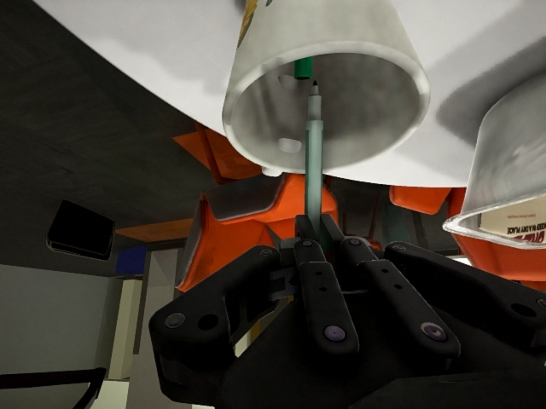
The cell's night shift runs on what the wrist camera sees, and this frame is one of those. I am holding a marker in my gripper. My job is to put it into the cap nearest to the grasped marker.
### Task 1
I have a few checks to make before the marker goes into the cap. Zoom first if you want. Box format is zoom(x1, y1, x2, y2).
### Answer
zoom(260, 40, 360, 140)
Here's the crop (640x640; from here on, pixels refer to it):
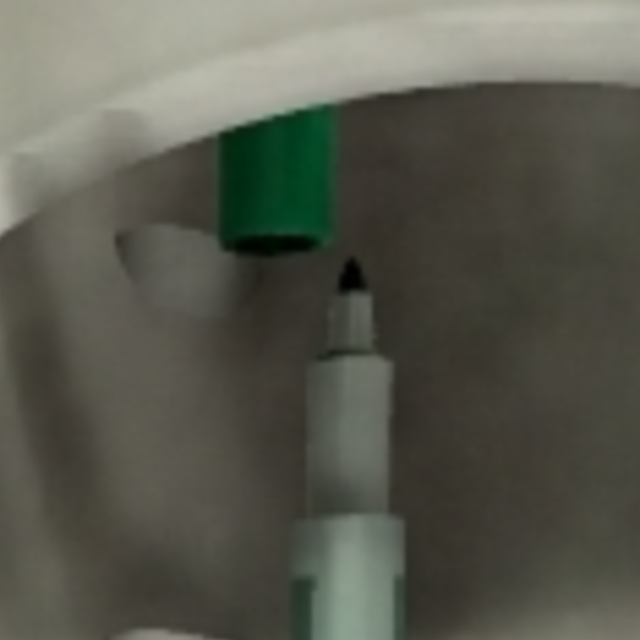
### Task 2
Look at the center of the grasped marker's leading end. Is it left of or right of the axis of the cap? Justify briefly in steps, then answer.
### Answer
Leading end at [351, 258], cap at [274, 245]
Gap along the axis ≈ 2.6 mm
Pushed straight in, it lands at [352, 226]
Its miss has a component of 77.5 px right
Scale that way ≈ 11.65 px/mm
Offset = 77.5 / 11.65 = 6.7 mm
Answer: Right
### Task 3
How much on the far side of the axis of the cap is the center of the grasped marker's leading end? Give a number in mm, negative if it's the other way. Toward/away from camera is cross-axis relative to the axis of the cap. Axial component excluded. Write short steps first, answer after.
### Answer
Leading end at [351, 258], cap at [274, 245]
Gap along the axis ≈ 2.6 mm
Pushed straight in, it lands at [352, 226]
Its miss has a component of 16.1 px towards the camera
Scale that way ≈ 2.76 px/mm
Offset = 16.1 / 2.76 = 5.8 mm
Answer: -5.8
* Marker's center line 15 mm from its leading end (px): [349, 443]
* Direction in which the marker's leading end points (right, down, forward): [-0.01, -0.98, -0.20]
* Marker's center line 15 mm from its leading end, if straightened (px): [347, 443]
